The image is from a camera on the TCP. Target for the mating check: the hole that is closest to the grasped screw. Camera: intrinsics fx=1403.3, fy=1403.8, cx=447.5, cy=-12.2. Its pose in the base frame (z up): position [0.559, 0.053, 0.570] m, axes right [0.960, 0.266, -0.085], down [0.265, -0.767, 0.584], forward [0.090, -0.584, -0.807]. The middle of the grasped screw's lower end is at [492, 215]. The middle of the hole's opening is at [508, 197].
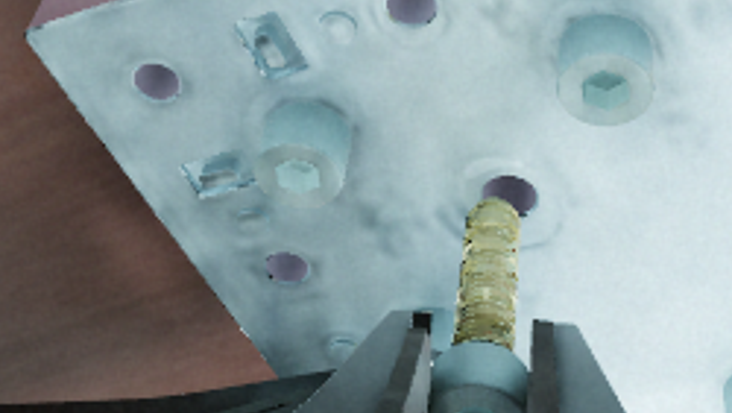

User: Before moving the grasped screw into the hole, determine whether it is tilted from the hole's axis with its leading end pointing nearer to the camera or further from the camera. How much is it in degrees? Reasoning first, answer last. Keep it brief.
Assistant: If it were straight, the grasped screw would be seen about 45° from end-on
It's seen about 34° from end-on
Its tail end leans 45 - 34 = 11° nearer to the camera, so its leading end points further from the camera
Final answer: 11° further

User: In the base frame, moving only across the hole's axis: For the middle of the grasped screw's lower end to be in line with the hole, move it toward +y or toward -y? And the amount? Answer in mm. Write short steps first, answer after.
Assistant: Move to the right ≈ 2.1 mm, along [0.97, 0.24, 0.00]
Move further from the camera ≈ -1.6 mm, along [0.24, -0.97, 0.00]
y: 2.1 × 0.24 + -1.6 × -0.97 = 2.1 mm
Final answer: 2.1 mm +y

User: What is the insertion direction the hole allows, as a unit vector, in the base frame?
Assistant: [0.00, 0.00, -1.00]

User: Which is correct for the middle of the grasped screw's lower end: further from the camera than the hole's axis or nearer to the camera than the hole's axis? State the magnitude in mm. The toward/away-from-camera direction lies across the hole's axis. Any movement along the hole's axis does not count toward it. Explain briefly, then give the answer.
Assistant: Leading end at [492, 215], hole at [508, 197]
Gap along the axis ≈ 2.4 mm
Pushed straight in, it lands at [493, 204]
Its miss has a component of 7.9 px further from the camera
Scale that way ≈ 4.98 px/mm
Offset = 7.9 / 4.98 = 1.6 mm
Final answer: 1.6 mm further

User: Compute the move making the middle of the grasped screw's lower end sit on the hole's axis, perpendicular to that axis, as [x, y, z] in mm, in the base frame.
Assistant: [1.7, 2.0, 0.0]

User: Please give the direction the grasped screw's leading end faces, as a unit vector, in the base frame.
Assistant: [0.04, -0.19, -0.98]

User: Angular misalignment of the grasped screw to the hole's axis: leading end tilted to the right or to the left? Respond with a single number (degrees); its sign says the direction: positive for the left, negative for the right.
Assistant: 0
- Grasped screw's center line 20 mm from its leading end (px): [485, 302]
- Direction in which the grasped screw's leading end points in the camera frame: [0.08, -0.42, 0.91]
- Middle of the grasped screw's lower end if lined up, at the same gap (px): [508, 209]
